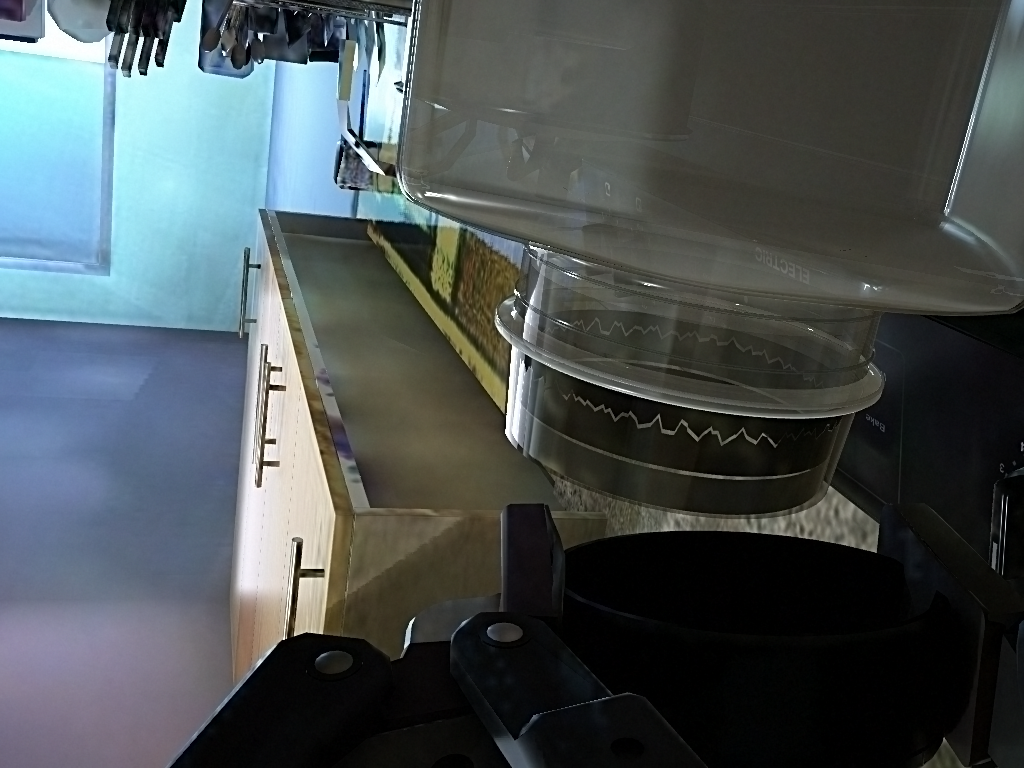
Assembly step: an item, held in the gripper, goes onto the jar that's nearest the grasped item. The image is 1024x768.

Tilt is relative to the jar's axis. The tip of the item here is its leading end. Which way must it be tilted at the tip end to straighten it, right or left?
right
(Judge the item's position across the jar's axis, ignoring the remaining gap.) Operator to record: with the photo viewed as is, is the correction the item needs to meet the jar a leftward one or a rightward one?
Leftward
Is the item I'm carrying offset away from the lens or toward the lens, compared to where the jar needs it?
It's offset toward the lens.
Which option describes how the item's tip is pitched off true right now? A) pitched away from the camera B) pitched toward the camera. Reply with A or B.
A
